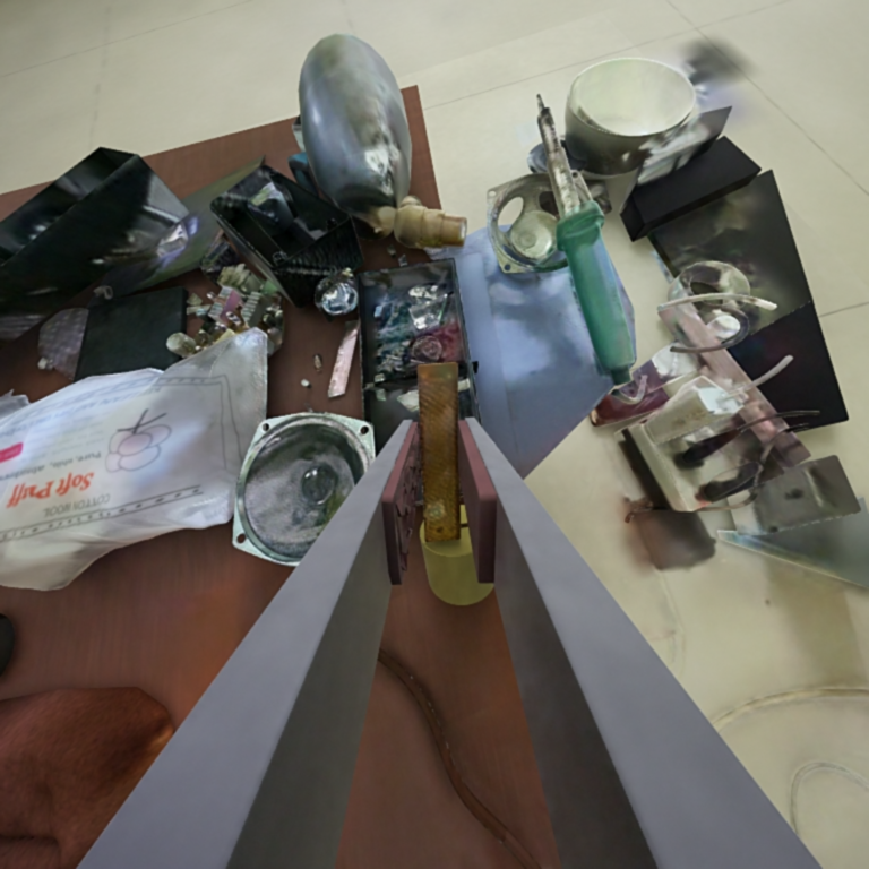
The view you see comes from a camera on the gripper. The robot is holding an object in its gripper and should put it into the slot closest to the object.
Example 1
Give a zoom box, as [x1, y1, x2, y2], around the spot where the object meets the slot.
[340, 390, 530, 580]
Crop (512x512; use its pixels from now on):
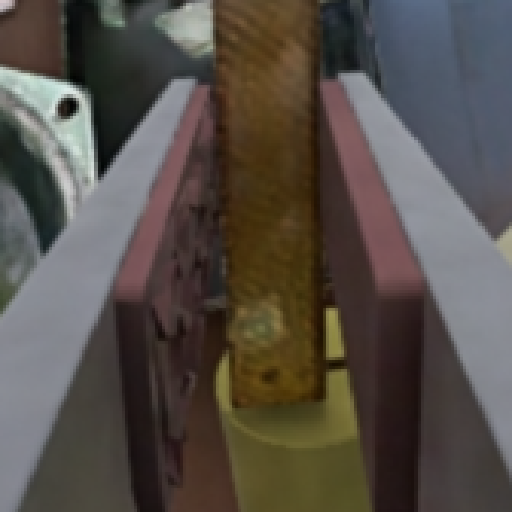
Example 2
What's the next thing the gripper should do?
Swing the object's tail end 6° left and 3° closer to the camera, pivoting on its leading end. Move the object 7 mm right and 9 mm farther from the camera. Then slide it straight in.
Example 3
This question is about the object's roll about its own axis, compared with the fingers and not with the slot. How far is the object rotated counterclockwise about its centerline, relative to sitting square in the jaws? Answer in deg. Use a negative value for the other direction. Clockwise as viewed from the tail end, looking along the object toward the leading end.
0
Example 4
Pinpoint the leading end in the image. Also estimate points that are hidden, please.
(277, 405)
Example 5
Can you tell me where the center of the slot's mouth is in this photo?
(312, 366)
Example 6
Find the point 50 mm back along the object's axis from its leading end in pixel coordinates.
(266, 102)
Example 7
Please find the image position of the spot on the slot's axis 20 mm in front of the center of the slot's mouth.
(298, 267)
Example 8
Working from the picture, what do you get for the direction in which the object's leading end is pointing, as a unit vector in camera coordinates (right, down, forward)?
[0.04, 0.96, 0.29]
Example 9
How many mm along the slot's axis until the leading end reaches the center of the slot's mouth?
1 mm
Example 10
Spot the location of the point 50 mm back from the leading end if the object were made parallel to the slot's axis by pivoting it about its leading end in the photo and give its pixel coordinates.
(230, 111)
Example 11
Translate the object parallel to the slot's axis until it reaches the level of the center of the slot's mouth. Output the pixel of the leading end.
(278, 410)
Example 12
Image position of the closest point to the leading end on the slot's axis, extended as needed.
(311, 361)
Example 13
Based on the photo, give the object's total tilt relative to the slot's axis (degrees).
6°
